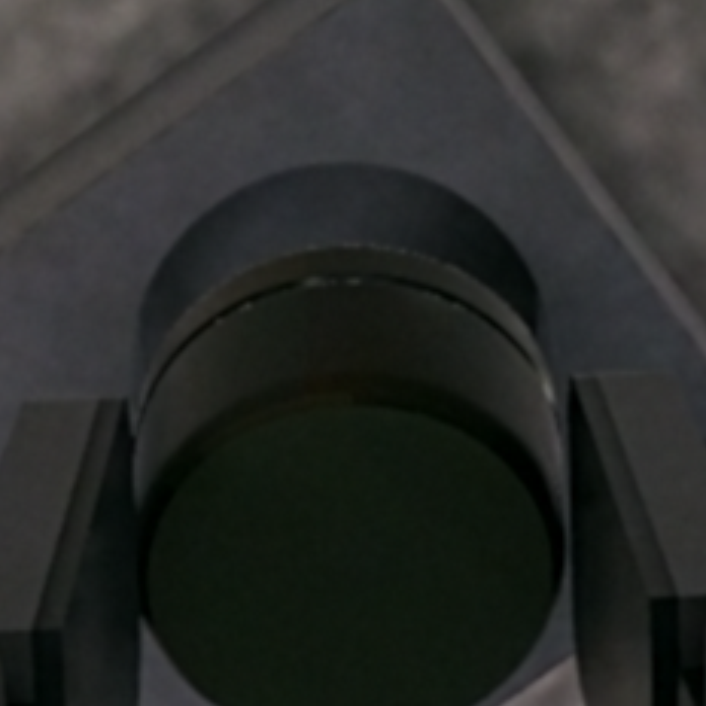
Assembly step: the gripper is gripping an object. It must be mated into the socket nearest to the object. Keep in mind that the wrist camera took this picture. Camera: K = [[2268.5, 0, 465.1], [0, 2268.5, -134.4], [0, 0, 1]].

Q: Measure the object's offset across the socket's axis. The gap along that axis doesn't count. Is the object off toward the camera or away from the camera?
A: toward the camera

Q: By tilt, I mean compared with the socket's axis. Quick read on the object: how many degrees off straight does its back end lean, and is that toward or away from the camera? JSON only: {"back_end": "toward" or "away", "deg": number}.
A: {"back_end": "away", "deg": 11}

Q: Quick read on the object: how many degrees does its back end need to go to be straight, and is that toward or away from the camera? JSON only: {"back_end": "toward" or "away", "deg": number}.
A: {"back_end": "toward", "deg": 11}
